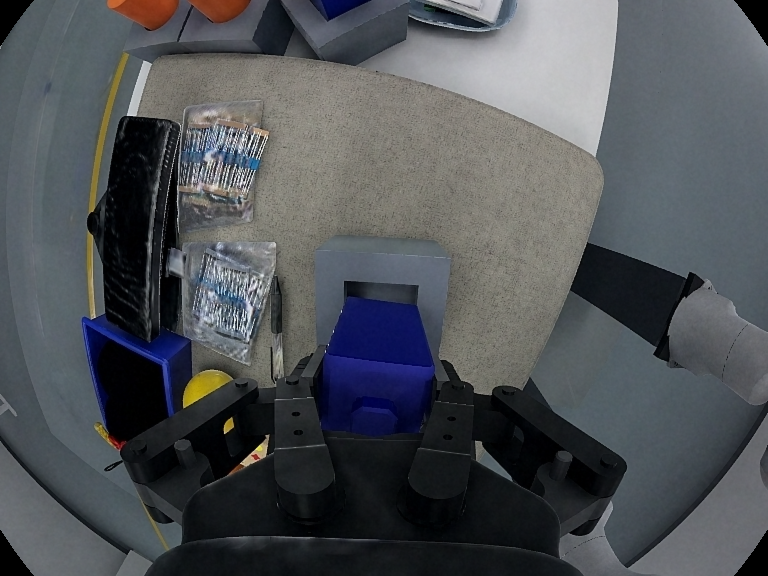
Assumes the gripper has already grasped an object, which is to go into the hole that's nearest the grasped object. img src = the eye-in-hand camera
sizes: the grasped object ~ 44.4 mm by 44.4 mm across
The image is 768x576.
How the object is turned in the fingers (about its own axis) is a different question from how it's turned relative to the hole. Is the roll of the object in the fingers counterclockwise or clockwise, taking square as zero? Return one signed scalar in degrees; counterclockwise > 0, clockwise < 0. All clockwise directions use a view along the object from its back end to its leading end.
-6
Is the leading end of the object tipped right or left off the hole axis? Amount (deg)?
1 degree left
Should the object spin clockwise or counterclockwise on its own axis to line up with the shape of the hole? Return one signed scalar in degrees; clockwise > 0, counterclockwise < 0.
-4
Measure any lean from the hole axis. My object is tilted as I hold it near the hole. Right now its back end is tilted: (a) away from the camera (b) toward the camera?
b
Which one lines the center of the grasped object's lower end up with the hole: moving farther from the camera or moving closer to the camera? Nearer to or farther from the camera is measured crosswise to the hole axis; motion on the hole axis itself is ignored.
closer
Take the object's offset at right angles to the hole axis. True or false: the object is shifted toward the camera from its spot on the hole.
False
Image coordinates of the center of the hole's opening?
[379, 317]
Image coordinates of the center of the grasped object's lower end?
[378, 332]
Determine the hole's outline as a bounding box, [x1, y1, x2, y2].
[342, 280, 419, 351]
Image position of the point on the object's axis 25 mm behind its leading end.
[377, 350]
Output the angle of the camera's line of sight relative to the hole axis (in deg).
23
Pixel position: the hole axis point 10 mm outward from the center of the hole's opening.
[378, 323]
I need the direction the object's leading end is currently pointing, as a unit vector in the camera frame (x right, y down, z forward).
[0.01, -0.26, 0.96]
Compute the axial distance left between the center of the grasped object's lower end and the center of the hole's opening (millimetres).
14.2
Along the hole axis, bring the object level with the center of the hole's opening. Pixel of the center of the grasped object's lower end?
[378, 324]
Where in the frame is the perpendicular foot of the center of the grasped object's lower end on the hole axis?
[378, 326]
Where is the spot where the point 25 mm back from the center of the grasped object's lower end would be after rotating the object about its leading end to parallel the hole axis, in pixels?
[376, 351]
